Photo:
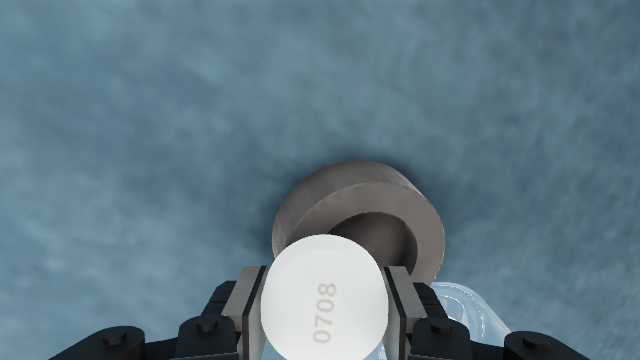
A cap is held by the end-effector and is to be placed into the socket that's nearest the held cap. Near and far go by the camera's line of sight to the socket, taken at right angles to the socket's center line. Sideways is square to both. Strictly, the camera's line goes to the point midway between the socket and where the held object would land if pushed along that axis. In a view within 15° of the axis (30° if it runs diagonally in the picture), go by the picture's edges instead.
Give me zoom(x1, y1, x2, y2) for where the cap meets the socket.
zoom(110, 40, 430, 360)
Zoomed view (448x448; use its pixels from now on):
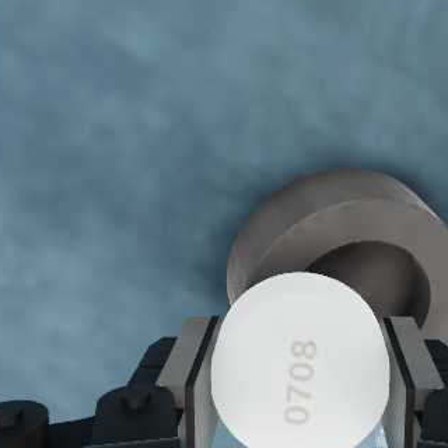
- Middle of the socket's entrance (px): [358, 309]
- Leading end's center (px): [300, 349]
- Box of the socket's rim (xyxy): [283, 241, 430, 373]
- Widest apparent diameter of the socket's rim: 155 px
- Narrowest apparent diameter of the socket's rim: 124 px
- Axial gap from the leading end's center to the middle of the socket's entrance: 12.0 mm
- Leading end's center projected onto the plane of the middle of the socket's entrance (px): [288, 318]
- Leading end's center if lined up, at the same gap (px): [375, 338]

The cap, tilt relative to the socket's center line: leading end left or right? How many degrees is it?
Right, 8°

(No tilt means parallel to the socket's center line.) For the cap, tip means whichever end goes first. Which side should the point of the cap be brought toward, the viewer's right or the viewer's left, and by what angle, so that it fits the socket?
The viewer's left, 8°

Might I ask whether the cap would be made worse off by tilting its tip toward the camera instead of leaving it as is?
No

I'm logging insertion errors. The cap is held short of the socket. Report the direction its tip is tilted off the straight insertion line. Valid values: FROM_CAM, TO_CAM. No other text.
FROM_CAM

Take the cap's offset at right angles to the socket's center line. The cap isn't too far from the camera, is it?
No, it isn't.

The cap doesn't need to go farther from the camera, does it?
Yes, it does.

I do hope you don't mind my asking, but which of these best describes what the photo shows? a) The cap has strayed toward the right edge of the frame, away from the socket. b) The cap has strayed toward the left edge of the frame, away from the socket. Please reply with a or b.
b
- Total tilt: 19°
